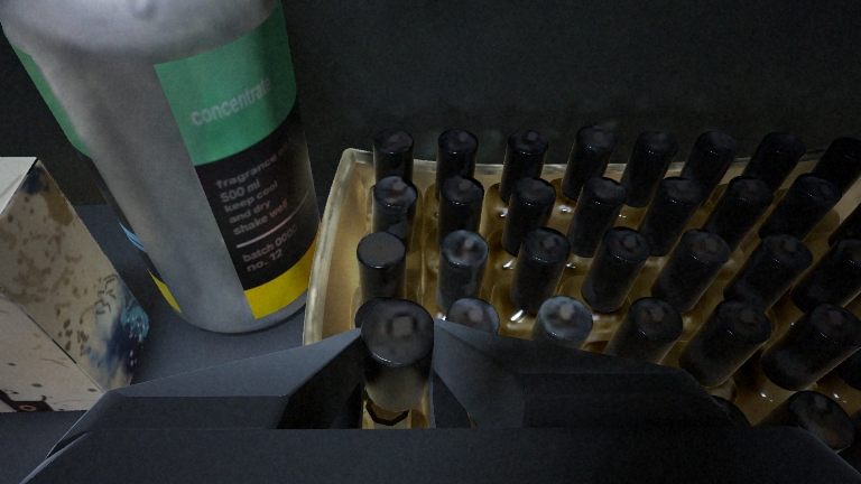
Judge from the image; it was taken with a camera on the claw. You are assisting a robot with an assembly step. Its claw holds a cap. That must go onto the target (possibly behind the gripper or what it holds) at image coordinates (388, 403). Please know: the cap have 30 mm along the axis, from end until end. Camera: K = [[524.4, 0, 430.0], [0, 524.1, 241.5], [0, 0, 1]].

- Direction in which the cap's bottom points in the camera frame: [-0.06, 0.58, 0.81]
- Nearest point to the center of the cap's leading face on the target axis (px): (387, 392)
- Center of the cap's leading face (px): (396, 381)
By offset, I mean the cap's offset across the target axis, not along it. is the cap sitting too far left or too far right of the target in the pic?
too far right
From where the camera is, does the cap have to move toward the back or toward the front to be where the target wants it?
front
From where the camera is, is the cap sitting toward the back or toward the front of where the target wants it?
back
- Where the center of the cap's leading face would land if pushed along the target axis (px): (397, 393)
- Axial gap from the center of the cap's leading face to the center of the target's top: 7 mm
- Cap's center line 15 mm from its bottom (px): (397, 358)
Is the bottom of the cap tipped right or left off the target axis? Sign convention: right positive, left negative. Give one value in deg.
-1
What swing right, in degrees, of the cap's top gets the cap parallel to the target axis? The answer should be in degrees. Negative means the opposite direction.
-1
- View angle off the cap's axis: 21°
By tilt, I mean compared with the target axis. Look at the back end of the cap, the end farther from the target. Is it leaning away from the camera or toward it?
Toward it
